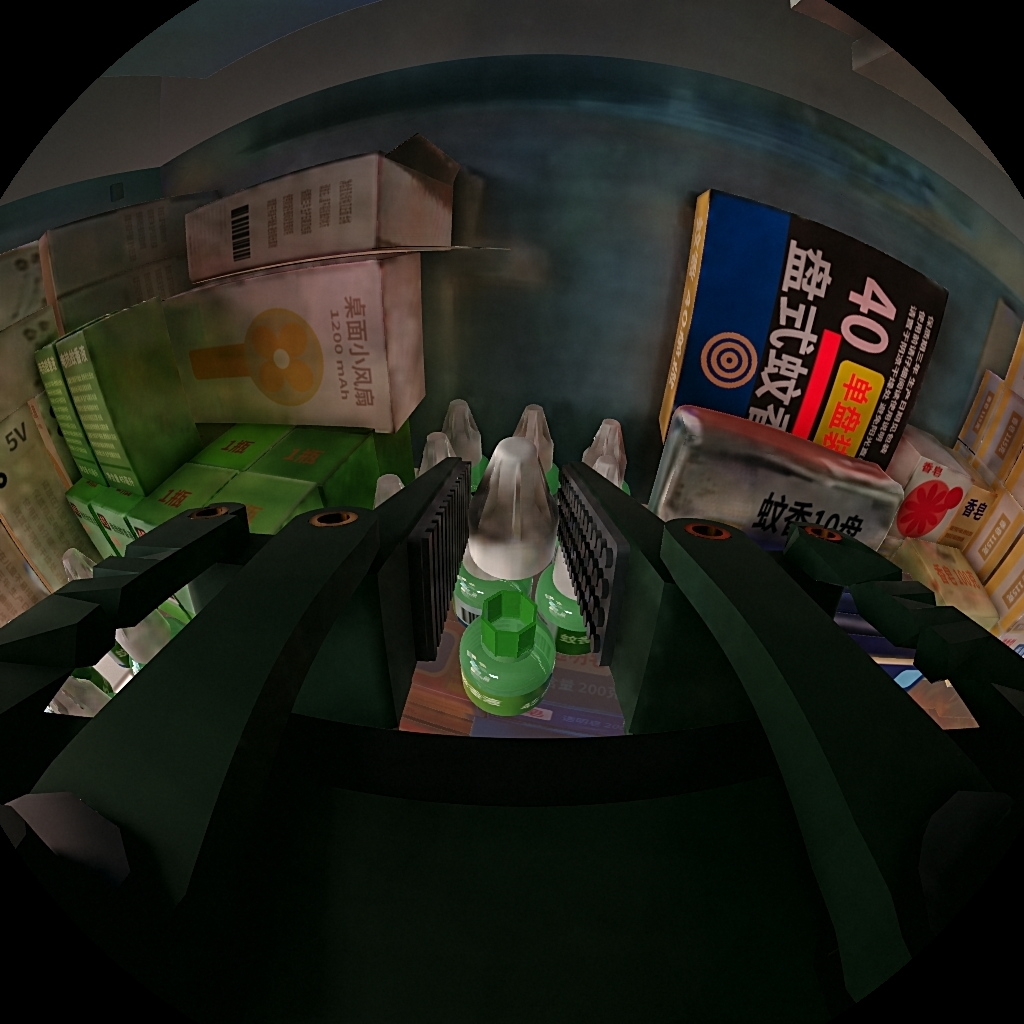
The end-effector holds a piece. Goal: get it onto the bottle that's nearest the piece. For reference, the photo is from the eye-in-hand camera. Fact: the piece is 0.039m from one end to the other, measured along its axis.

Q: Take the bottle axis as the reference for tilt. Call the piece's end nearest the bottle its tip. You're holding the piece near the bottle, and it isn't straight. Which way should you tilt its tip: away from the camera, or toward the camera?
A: toward
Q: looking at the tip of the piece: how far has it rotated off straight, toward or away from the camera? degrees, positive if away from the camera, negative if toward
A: +9°
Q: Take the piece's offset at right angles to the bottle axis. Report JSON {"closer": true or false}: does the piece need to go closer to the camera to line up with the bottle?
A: {"closer": true}
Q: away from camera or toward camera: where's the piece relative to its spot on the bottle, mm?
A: away from camera, 2.2 mm
